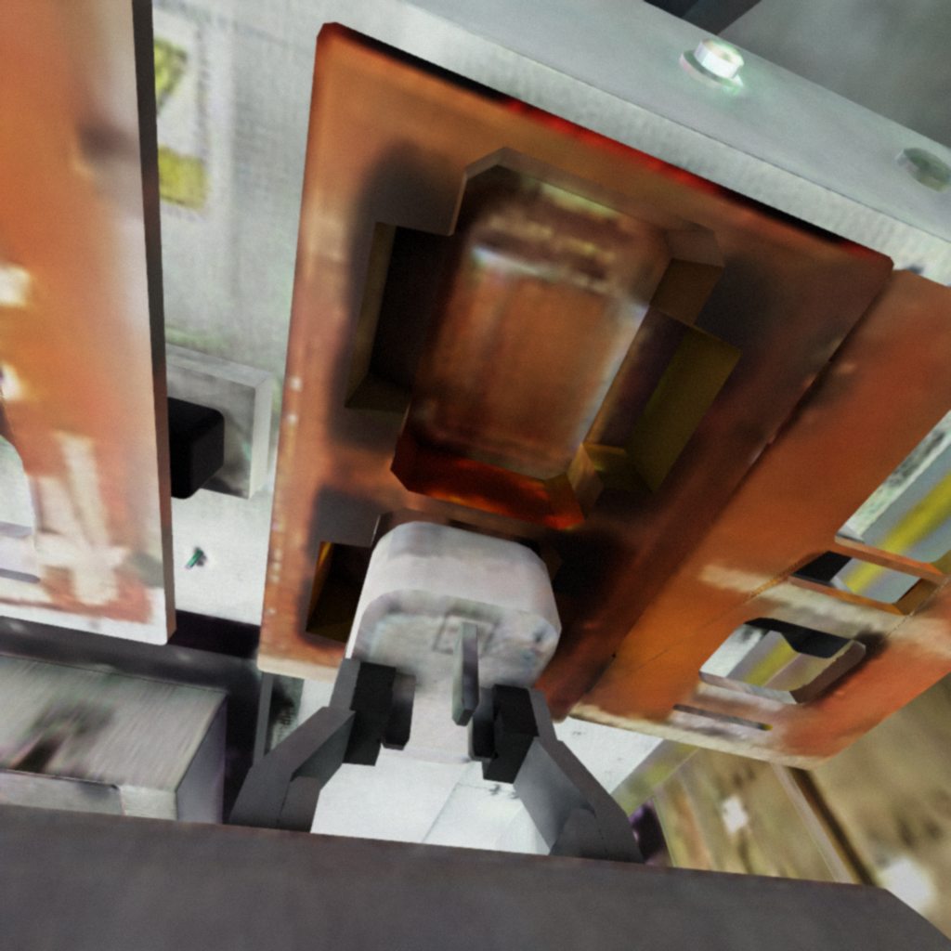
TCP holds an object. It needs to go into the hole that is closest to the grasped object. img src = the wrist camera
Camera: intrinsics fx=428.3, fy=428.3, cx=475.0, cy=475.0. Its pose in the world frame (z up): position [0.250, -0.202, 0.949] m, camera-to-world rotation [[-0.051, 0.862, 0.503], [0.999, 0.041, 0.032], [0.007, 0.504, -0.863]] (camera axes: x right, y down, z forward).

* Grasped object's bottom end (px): (441, 613)
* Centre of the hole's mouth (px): (442, 617)
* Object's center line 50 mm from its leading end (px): (432, 769)
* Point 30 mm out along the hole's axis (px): (436, 697)
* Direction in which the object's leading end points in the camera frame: [-0.02, -0.50, 0.86]
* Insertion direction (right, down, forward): [-0.01, -0.50, 0.86]
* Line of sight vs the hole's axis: 49°
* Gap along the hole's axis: 1.2 mm
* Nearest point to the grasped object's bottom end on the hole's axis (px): (442, 619)
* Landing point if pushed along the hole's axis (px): (441, 610)

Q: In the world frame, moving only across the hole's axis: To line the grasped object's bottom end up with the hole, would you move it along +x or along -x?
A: +x

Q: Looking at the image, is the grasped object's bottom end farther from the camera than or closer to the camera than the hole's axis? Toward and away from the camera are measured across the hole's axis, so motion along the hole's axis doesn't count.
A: Closer

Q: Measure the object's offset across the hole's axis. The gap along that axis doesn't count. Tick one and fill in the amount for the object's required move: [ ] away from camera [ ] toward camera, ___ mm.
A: Away from camera, 3.4 mm

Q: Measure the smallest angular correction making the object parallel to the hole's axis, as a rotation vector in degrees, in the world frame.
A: [1, 0, 0]

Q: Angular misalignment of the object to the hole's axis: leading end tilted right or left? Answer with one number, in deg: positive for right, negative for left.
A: -1

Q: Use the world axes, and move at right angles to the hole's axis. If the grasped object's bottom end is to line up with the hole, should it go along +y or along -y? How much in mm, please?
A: +y, 0.3 mm

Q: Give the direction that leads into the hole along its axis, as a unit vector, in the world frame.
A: [0.00, 0.00, -1.00]

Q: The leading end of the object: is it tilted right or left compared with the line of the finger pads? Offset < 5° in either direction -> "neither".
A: neither
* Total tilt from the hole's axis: 1°
